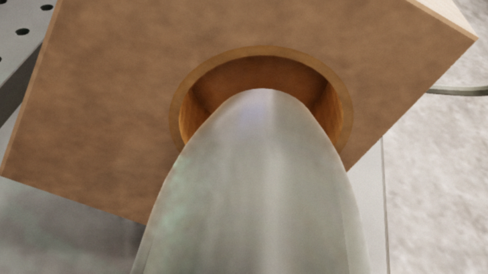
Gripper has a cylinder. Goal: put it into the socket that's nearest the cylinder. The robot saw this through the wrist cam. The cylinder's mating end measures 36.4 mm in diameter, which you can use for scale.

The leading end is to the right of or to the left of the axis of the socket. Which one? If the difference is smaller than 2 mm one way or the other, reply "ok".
ok
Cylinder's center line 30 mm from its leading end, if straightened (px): (267, 230)
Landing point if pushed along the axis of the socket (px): (262, 114)
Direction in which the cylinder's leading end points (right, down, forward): [0.08, -0.55, 0.83]
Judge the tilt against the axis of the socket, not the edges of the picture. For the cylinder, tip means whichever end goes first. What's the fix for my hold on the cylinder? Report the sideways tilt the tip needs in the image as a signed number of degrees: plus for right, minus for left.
-3.8°
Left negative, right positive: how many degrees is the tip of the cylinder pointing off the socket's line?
3.8°
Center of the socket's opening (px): (260, 125)
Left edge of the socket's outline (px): (179, 129)
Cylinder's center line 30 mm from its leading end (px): (256, 218)
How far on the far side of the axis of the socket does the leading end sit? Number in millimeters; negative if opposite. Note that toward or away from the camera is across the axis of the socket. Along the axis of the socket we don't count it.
-3.7
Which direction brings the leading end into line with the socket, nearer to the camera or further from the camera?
Further
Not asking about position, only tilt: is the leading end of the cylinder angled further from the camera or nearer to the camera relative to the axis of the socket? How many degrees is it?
Further, 6.8 degrees
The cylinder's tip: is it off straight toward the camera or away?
Away, by 6.8°.
